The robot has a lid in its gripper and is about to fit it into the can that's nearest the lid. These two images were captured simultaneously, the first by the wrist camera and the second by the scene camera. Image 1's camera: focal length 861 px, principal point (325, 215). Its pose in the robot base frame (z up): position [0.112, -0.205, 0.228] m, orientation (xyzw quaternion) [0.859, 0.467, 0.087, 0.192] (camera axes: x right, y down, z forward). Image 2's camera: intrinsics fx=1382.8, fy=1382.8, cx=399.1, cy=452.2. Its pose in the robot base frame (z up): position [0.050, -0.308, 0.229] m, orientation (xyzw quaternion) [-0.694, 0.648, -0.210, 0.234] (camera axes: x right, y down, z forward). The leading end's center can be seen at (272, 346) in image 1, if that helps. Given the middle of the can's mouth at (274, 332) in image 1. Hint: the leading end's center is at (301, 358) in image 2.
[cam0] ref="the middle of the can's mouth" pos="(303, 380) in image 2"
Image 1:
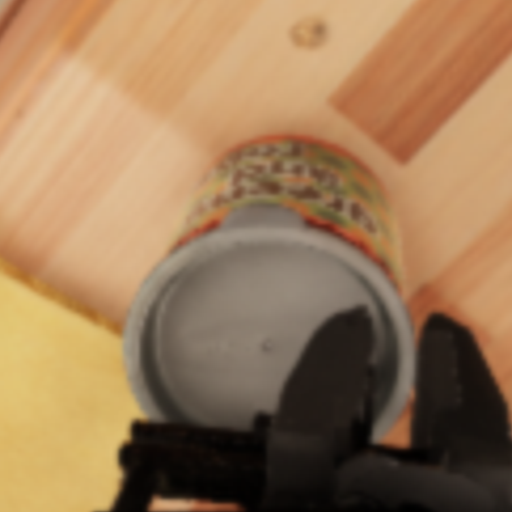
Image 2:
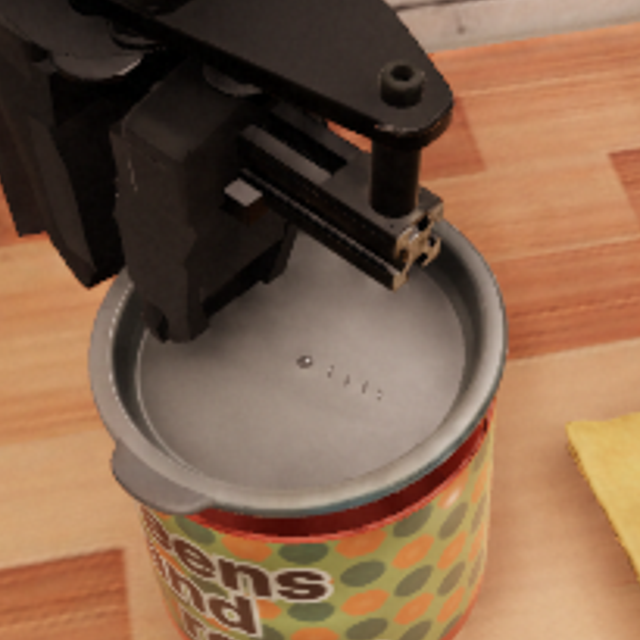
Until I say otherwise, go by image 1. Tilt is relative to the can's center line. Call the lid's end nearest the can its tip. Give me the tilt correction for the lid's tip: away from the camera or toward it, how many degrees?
Toward the camera, 4°
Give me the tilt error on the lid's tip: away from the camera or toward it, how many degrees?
Away from the camera, 4°
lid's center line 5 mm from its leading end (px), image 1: (270, 356)
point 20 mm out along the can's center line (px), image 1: (266, 382)
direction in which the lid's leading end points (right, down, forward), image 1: [0.02, -0.35, 0.94]
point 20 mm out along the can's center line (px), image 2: (294, 296)
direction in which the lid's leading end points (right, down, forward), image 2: [0.06, 0.56, 0.83]
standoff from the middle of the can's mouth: 0.55 cm
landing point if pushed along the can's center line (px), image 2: (304, 379)
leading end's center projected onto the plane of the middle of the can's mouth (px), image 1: (274, 333)
